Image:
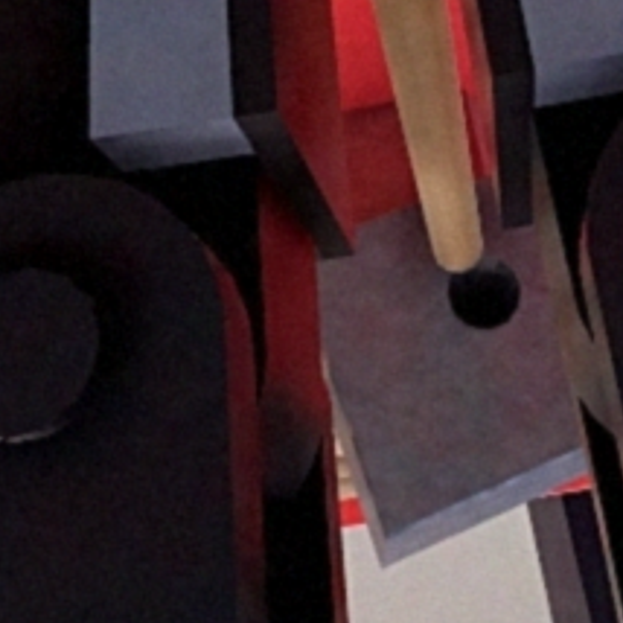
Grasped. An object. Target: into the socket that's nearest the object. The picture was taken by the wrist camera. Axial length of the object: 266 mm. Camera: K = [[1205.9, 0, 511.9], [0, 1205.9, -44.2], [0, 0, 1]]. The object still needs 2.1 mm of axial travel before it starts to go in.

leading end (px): (458, 248)
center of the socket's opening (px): (484, 292)
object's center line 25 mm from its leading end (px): (444, 180)
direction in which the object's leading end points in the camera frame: [0.03, 0.53, 0.85]
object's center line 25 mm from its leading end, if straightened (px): (472, 182)
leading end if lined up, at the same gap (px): (485, 287)
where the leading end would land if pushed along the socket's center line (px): (456, 253)
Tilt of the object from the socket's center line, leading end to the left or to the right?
right
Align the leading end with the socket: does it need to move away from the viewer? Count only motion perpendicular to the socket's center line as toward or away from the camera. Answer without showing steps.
no
